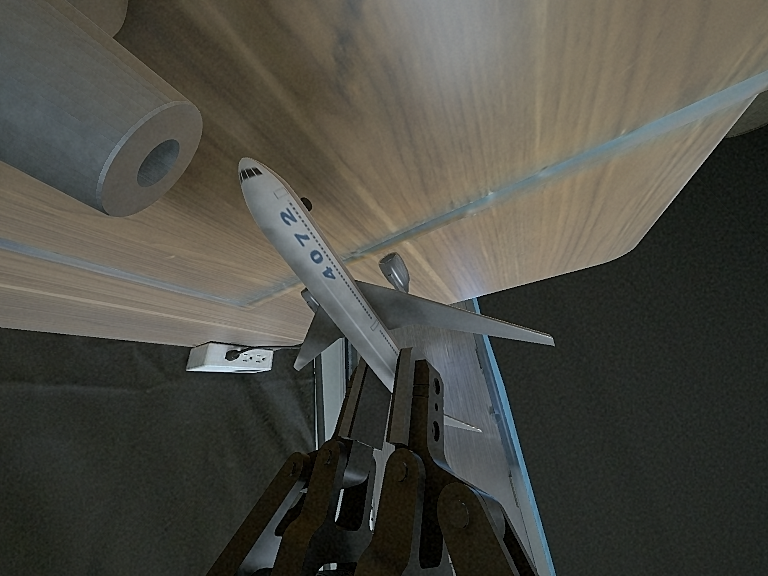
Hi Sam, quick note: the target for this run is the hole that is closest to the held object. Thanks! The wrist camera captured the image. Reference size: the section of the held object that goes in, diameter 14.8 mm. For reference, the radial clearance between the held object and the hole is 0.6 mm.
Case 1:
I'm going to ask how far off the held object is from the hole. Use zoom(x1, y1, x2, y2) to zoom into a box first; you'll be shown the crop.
zoom(70, 0, 450, 380)
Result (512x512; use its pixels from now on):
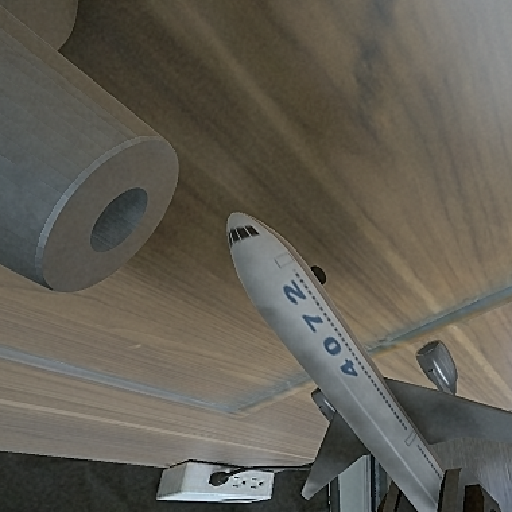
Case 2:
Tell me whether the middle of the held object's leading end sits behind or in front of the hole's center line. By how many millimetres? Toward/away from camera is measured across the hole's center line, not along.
1 mm in front
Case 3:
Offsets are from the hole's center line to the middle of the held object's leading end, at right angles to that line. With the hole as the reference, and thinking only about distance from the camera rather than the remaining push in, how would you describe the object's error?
Closer to the camera than the target
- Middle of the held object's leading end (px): (232, 212)
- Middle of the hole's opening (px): (120, 220)
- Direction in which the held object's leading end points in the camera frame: [-0.48, -0.79, -0.39]
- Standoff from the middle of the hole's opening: 14 mm
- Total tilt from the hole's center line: 22 deg
